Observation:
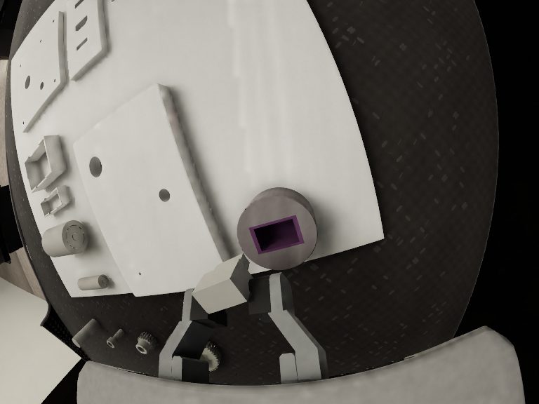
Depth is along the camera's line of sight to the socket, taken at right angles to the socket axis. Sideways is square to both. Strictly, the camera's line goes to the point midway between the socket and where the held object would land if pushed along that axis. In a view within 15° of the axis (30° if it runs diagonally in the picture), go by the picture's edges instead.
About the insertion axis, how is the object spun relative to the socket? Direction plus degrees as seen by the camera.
CCW 12°

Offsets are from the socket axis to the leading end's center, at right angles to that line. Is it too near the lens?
No

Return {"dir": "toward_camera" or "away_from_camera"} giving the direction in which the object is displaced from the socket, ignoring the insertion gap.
{"dir": "away_from_camera"}

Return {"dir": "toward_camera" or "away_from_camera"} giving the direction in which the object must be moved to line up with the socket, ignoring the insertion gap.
{"dir": "toward_camera"}

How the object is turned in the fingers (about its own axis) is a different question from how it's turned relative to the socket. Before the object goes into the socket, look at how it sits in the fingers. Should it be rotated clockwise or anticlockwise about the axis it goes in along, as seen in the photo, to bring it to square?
It should be rotated clockwise.

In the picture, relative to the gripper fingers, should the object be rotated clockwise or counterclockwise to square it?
It should be rotated clockwise.

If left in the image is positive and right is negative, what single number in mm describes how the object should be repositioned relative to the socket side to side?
-15.2 mm

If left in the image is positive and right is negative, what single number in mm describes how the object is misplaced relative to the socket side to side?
+15.2 mm

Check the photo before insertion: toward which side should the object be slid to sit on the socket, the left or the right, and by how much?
The right, 15.2 mm
